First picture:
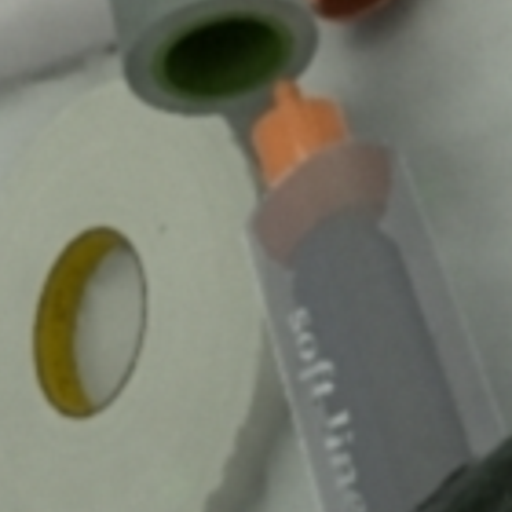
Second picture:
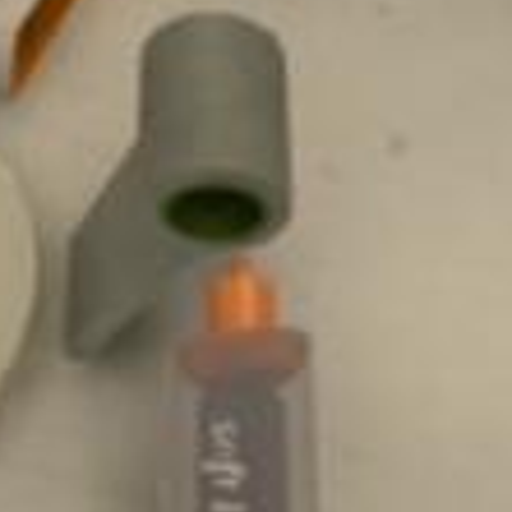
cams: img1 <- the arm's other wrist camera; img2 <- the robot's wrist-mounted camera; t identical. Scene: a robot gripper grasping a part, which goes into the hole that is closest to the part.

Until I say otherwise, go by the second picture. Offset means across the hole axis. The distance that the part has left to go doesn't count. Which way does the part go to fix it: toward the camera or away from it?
Toward the camera, 5.8 mm.

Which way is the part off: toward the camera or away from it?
Away from the camera, 5.8 mm.

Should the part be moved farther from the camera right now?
No

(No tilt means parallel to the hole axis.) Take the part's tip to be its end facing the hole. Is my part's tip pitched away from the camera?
No.

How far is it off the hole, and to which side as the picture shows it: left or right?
4.1 mm to the right

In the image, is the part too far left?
No
